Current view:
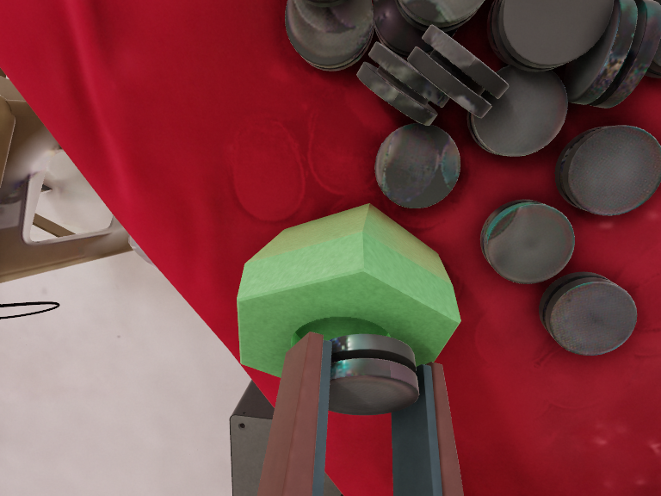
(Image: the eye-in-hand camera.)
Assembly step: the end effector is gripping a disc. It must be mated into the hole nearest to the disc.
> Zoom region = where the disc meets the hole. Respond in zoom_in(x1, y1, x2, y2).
zoom_in(260, 190, 530, 460)
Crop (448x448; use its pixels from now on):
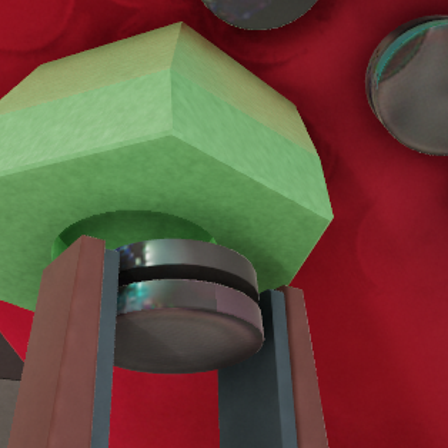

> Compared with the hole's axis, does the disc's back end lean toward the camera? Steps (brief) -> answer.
If it were straight, the disc would be seen about 62° from end-on
It's seen about 65° from end-on
Its back end leans 65 - 62 = 3° away from the camera, so its leading end points toward the camera
So: No

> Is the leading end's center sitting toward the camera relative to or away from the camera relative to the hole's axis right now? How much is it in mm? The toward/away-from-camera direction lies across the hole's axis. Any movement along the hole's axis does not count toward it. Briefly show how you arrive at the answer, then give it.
Leading end at (170, 278), hole at (135, 257)
Gap along the axis ≈ 8.1 mm
Pushed straight in, it lands at (169, 242)
Its miss has a component of 15.2 px toward the camera
Scale that way ≈ 2.54 px/mm
Offset = 15.2 / 2.54 = 6.0 mm
So: Toward, 6.0 mm

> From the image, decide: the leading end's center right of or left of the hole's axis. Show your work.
Leading end at (170, 278), hole at (135, 257)
Gap along the axis ≈ 8.1 mm
Pushed straight in, it lands at (169, 242)
Its miss has a component of 34.3 px right
Scale that way ≈ 4.83 px/mm
Offset = 34.3 / 4.83 = 7.1 mm
So: Right
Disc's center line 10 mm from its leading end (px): (172, 329)
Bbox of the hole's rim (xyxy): [51, 210, 219, 297]
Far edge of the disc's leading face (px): (169, 312)
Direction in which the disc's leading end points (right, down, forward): [0.02, -0.76, 0.65]
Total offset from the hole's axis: 9.3 mm
